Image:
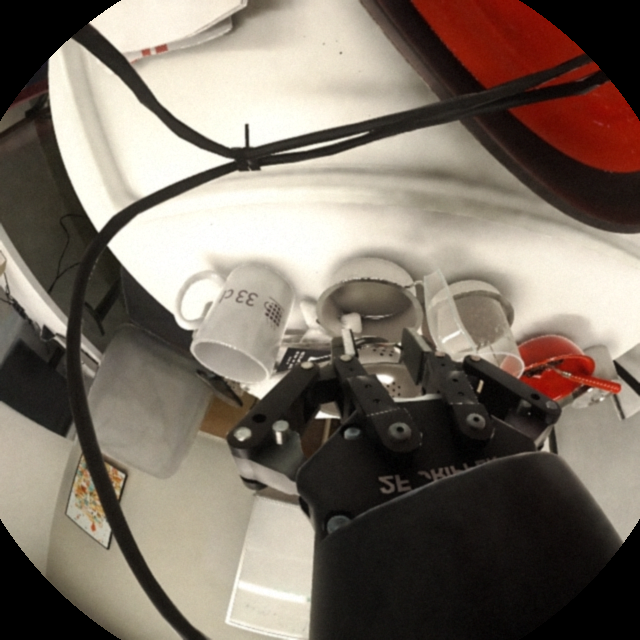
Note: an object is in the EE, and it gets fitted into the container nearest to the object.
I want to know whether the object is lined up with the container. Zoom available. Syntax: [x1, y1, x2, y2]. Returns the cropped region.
[270, 240, 450, 420]
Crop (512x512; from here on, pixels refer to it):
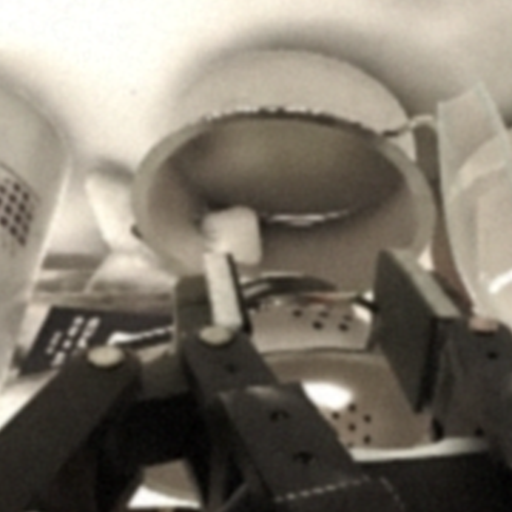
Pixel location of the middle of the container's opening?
[281, 222]
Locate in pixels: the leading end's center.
[267, 328]
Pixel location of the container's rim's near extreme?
[290, 120]
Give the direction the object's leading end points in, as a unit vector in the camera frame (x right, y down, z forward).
[0.00, -0.74, 0.67]
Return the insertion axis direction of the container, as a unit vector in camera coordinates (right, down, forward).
[0.19, -0.78, 0.60]
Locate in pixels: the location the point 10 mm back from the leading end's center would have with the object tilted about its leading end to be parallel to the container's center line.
[264, 356]
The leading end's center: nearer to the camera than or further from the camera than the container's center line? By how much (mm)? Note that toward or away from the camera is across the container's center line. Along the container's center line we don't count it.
12.9 mm further
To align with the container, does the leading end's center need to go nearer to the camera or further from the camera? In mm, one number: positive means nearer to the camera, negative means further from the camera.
12.9
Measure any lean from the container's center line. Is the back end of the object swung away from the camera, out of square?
No
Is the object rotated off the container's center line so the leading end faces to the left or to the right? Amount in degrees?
11° left
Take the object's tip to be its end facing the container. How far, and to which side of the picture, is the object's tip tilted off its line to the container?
11° to the left
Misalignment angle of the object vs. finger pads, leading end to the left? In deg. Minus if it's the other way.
0
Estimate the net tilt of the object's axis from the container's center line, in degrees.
11
